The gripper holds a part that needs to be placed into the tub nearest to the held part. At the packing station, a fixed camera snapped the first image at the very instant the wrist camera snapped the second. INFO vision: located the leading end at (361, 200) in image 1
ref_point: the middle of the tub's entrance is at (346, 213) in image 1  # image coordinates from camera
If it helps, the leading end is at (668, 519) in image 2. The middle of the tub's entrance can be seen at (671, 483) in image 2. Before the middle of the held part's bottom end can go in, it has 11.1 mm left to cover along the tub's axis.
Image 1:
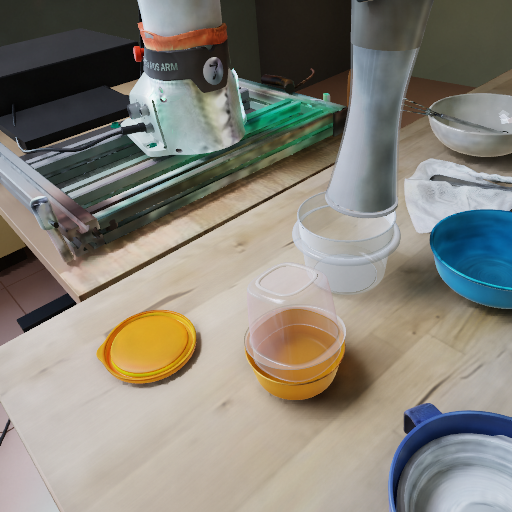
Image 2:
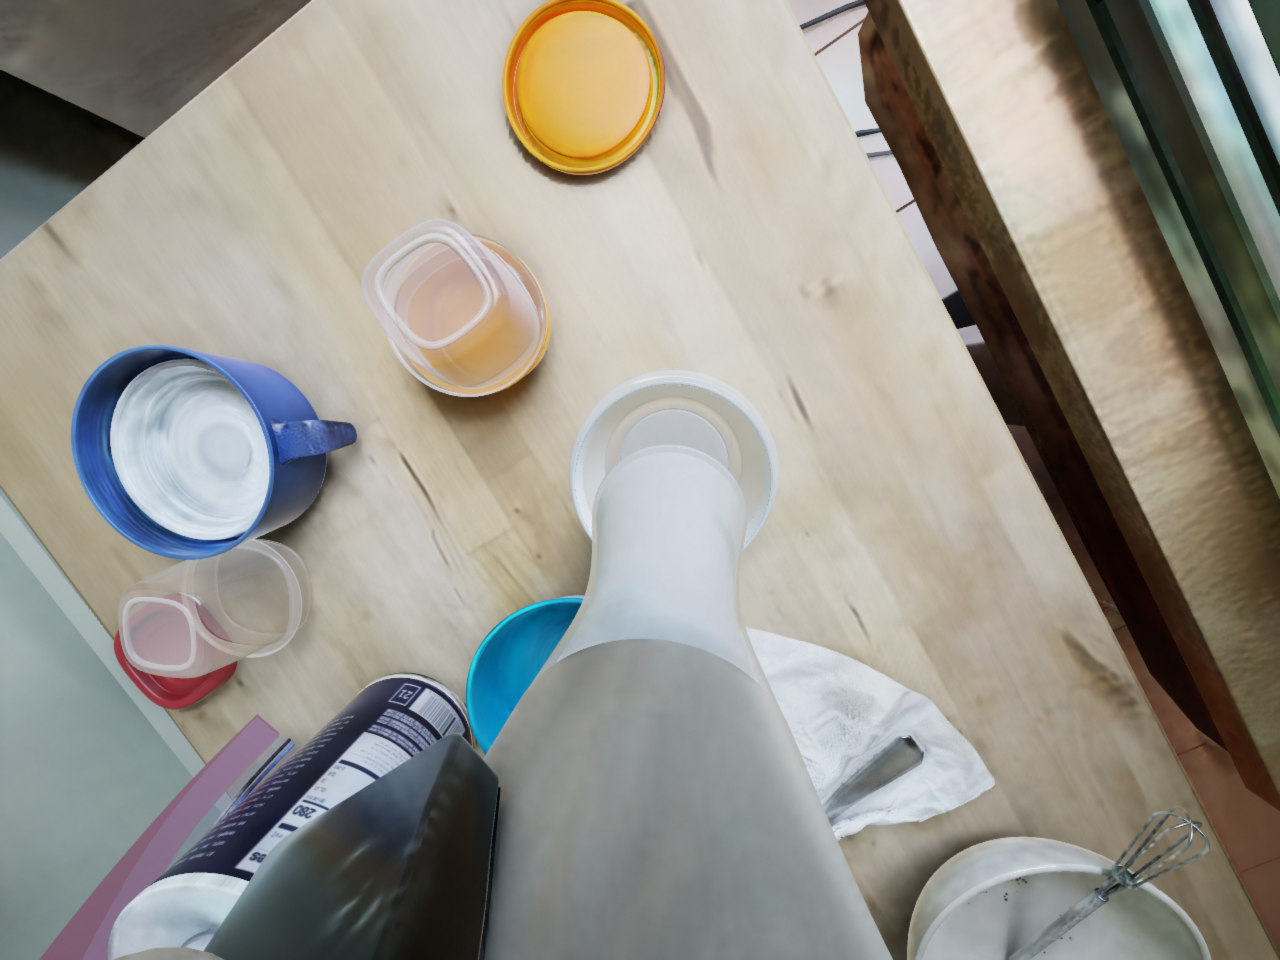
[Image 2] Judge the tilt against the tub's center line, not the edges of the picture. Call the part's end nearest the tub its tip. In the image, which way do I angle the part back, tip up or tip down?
Tip down
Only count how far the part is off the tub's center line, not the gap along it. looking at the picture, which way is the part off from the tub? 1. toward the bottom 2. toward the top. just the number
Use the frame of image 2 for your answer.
1
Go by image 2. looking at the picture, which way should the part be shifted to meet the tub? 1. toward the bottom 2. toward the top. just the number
2
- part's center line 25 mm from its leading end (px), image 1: (365, 173)
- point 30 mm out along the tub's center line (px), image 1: (346, 182)
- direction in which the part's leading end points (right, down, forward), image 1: [-0.01, 0.81, 0.59]
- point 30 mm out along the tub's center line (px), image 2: (670, 497)
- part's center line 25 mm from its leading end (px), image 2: (666, 542)
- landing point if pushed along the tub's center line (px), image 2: (669, 513)
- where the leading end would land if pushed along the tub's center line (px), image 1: (360, 211)
